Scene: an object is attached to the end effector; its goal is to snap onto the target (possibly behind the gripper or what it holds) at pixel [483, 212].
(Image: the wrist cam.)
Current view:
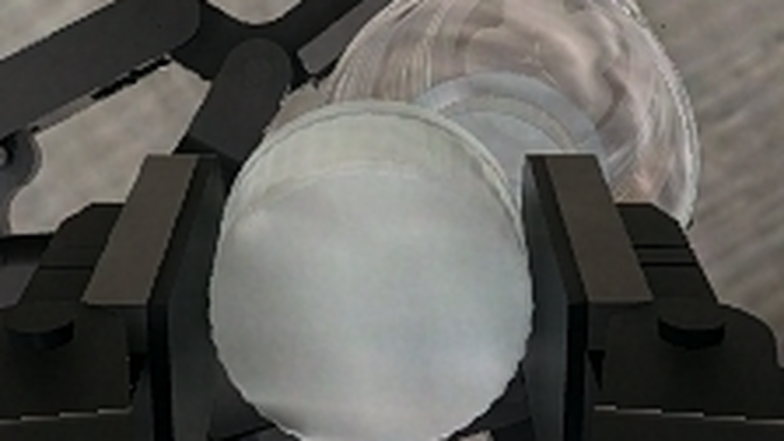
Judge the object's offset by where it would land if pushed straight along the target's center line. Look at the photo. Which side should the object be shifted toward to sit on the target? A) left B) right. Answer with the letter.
B
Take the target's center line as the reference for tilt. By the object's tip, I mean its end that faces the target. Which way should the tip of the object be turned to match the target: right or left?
Right
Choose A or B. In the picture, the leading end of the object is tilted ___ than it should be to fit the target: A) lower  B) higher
B
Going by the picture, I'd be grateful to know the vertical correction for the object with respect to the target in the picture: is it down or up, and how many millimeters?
Down, 2.6 mm
